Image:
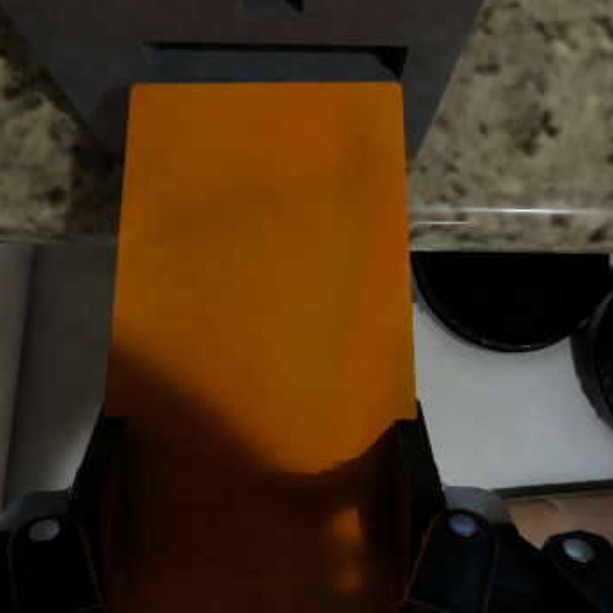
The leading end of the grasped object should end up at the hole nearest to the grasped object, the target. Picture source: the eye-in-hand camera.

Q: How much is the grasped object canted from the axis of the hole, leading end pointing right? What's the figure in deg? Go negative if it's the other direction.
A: -1
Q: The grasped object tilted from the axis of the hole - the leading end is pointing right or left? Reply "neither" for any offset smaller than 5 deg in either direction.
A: neither
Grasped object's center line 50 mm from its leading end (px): [266, 292]
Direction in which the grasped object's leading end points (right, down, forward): [-0.01, -0.96, 0.29]
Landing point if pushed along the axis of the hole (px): [269, 55]
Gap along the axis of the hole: 10.8 mm
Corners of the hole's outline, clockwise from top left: [138, 41], [409, 46], [400, 80], [153, 75]
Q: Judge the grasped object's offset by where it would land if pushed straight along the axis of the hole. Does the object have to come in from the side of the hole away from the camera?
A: No
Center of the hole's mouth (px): [275, 61]
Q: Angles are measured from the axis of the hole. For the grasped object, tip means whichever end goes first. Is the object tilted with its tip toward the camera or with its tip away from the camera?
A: It's tilted 2° with its tip toward the camera.
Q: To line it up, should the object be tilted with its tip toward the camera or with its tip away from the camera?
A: Tilt it 2° with its tip away from the camera.
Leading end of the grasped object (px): [268, 94]
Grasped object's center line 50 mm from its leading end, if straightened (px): [261, 292]
